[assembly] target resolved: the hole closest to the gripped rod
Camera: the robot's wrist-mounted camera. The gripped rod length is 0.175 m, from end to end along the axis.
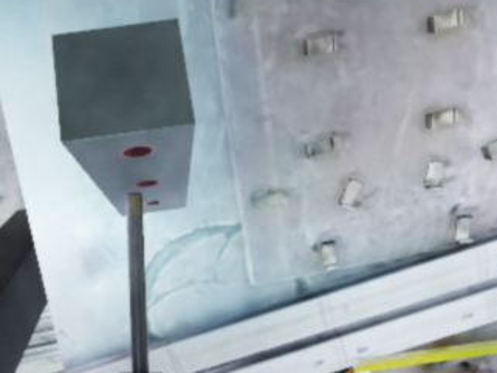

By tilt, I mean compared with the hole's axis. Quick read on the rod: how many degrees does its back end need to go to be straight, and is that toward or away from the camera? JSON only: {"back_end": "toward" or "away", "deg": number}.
{"back_end": "toward", "deg": 14}
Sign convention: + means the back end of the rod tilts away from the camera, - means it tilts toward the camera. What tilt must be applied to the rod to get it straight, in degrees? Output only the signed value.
-14
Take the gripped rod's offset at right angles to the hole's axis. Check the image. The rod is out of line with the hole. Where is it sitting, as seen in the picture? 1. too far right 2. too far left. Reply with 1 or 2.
2
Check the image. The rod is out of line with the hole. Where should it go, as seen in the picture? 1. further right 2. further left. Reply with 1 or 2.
1
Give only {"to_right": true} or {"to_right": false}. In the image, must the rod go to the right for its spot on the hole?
{"to_right": true}
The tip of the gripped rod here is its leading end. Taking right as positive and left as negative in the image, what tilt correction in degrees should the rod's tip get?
-5°
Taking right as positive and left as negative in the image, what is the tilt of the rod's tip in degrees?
5°
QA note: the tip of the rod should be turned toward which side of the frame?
Left
